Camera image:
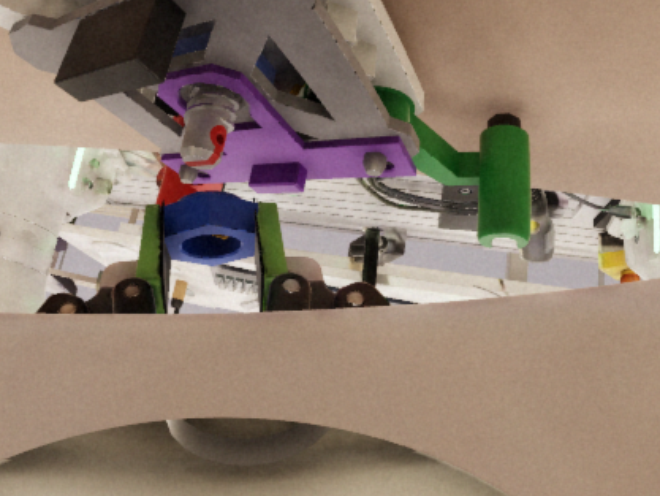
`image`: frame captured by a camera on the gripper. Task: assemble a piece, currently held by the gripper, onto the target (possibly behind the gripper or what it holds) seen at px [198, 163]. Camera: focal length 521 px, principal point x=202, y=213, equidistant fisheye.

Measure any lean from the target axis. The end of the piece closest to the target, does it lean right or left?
It leans left.

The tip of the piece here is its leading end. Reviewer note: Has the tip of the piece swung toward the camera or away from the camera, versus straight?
The tip has swung 10° away from the camera.

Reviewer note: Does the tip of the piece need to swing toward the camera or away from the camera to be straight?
The tip needs to swing 10° toward the camera.

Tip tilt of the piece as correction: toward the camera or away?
As correction, the tip should be tilted 10° toward the camera.

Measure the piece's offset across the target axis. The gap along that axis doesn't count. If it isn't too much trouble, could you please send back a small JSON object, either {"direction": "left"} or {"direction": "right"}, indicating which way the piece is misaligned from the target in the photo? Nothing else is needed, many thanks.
{"direction": "right"}

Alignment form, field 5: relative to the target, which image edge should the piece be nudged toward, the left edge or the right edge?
Left edge
